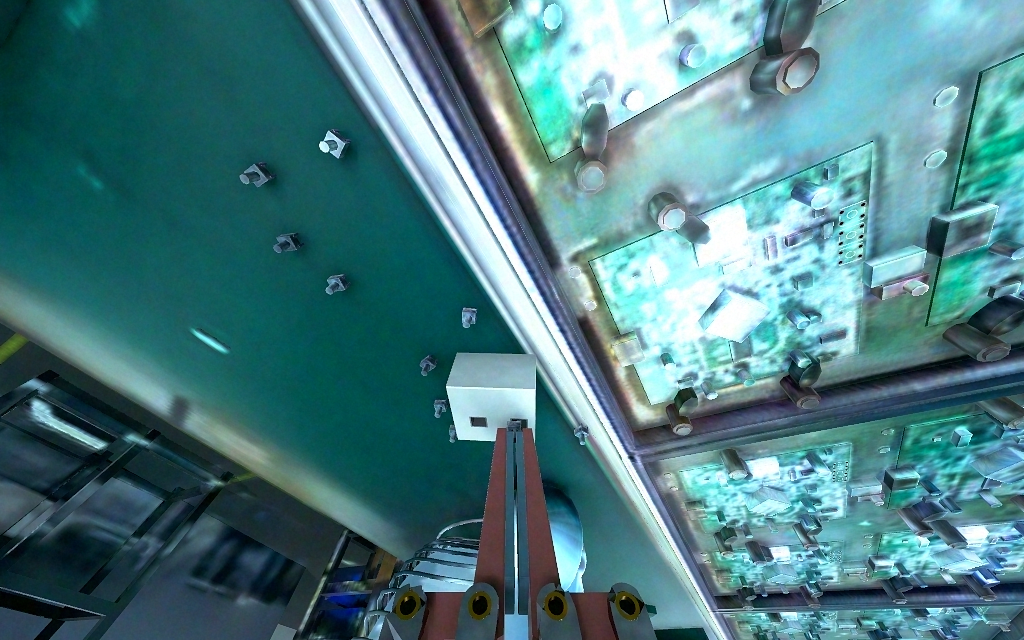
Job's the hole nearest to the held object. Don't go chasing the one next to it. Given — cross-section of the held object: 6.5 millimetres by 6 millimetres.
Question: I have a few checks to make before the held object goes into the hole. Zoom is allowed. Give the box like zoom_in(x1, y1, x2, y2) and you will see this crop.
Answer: zoom_in(460, 380, 560, 480)
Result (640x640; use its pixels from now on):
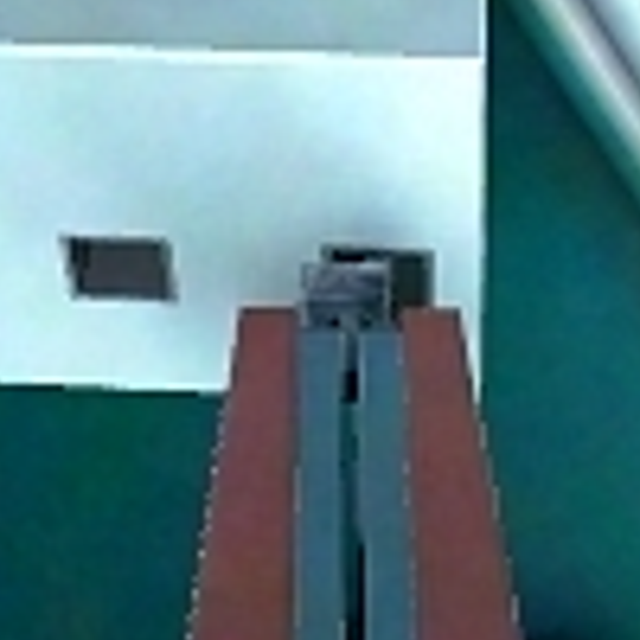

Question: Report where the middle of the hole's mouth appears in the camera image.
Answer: (378, 280)

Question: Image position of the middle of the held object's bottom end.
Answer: (351, 279)

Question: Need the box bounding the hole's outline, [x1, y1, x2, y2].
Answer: [329, 249, 427, 310]

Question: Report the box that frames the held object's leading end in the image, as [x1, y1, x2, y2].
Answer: [304, 248, 398, 308]

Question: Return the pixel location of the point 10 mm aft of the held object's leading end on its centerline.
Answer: (349, 379)

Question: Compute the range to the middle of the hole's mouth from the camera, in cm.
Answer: 16.5 cm

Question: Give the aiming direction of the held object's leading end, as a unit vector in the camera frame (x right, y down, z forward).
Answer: [0.02, -0.42, 0.91]

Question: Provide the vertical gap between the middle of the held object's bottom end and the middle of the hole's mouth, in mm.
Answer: 2 mm

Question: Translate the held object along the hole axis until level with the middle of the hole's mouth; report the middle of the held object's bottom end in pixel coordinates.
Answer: (353, 257)

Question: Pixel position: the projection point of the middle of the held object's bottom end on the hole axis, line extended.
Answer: (377, 301)

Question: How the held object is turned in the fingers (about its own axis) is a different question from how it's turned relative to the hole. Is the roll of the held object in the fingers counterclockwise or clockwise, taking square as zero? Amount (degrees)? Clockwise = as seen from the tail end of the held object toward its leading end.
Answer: Hard to tell from this view: probably between 18 degrees clockwise and 11 degrees counterclockwise. I'd look again from closer, or from another side.

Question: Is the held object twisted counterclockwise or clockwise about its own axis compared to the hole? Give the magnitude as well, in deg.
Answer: Unclear from this view: somewhere between 5 degrees clockwise and 24 degrees counterclockwise. I'd look again from closer, or from another side.

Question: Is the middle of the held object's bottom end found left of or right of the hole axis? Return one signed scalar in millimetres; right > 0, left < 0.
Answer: -2

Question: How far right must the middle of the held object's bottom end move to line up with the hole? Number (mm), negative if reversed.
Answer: +2

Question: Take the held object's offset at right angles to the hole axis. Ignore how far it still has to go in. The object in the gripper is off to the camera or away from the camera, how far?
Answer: To the camera, 2 mm.

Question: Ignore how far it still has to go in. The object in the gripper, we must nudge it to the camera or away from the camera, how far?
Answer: Away from the camera, 2 mm.

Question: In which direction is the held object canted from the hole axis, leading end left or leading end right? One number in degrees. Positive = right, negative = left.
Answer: -3
